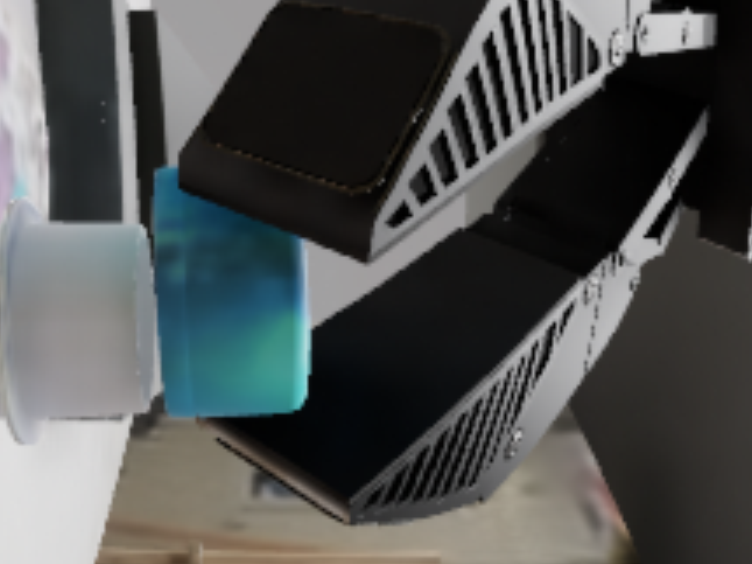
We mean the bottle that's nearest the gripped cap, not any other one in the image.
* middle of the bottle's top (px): (146, 318)
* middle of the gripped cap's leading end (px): (166, 292)
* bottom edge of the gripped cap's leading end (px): (169, 417)
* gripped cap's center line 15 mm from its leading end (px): (284, 287)
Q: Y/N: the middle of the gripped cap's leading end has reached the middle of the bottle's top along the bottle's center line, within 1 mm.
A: no
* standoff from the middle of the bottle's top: 3.3 mm
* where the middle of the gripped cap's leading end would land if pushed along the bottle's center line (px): (140, 293)
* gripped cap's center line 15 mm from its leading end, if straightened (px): (284, 289)
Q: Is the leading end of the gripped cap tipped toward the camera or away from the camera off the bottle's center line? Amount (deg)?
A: 0°
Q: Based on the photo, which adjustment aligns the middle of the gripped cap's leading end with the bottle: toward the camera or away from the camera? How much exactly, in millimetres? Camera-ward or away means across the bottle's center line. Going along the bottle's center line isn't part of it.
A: Unclear from this view: somewhere between 2.0 mm away and 20.0 mm away. A closer look or another angle would help.
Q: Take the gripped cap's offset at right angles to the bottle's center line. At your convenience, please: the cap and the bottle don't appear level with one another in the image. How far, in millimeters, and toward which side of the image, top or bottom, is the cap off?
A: Toward the top, 3.2 mm
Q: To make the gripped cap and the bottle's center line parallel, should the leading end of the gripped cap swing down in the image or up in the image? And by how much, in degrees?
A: up, 1°
